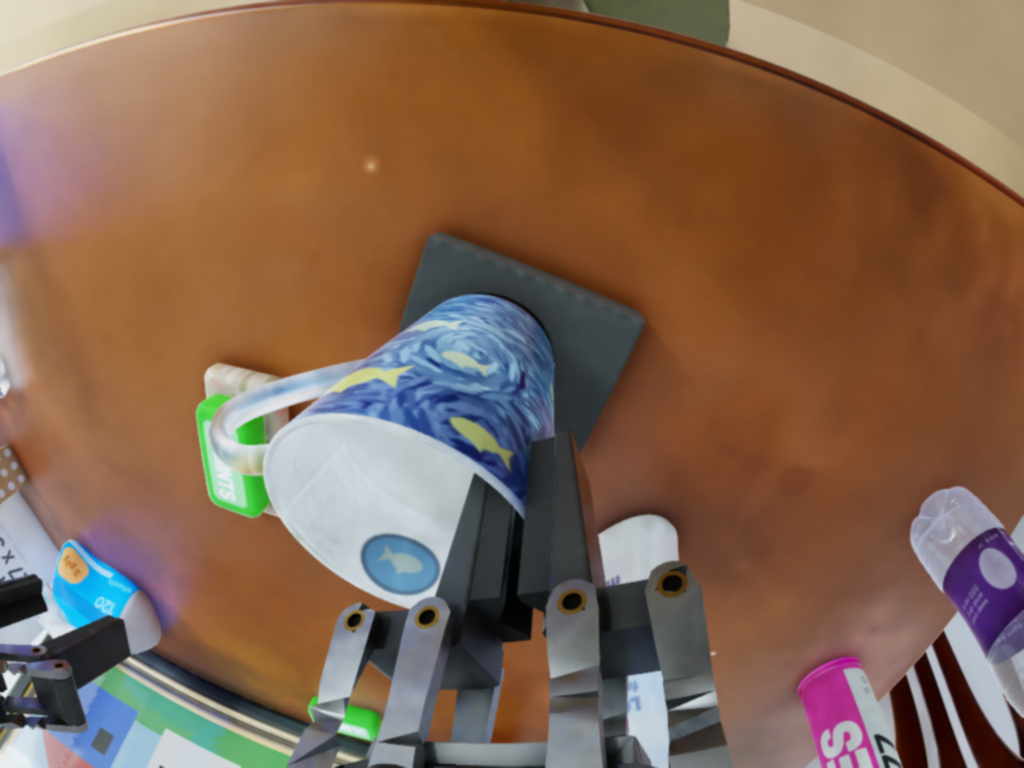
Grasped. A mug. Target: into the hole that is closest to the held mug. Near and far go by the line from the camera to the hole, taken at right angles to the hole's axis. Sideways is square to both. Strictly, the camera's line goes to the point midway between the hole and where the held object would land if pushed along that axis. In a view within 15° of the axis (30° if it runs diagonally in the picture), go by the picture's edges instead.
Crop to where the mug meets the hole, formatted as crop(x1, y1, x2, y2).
crop(270, 60, 760, 550)
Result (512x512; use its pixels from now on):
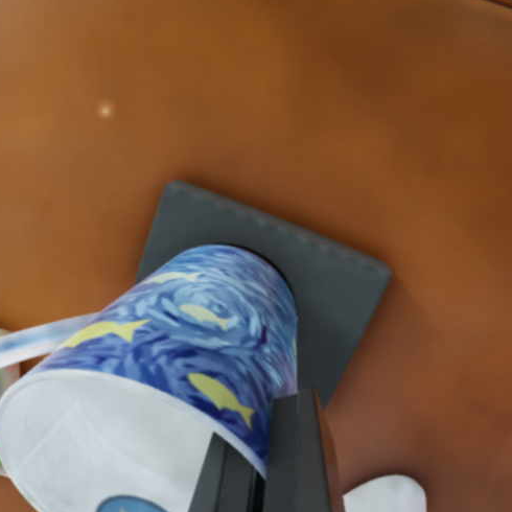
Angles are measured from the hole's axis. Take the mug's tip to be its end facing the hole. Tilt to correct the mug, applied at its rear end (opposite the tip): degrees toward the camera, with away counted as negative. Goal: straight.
14.5°
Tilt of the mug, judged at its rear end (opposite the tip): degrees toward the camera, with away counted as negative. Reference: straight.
-14.5°
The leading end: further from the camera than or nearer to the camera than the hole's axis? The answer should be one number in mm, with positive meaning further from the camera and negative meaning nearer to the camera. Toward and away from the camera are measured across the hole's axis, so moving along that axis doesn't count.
-10.3
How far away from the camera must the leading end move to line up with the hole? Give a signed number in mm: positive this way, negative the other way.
10.3
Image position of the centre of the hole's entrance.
[224, 314]
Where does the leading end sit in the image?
[225, 308]
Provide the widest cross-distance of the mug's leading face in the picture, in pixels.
142 px
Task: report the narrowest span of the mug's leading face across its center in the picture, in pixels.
115 px
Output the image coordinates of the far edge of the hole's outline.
[196, 370]
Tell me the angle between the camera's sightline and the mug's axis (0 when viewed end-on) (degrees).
35.9 deg
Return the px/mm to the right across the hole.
2.0
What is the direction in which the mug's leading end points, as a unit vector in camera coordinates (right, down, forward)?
[0.23, -0.57, 0.79]
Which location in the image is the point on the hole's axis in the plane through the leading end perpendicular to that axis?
[218, 327]
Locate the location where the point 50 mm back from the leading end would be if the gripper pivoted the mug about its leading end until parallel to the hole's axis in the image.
[202, 353]
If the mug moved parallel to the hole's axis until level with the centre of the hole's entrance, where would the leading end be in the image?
[232, 295]
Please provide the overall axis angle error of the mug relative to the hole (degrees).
14.5 deg
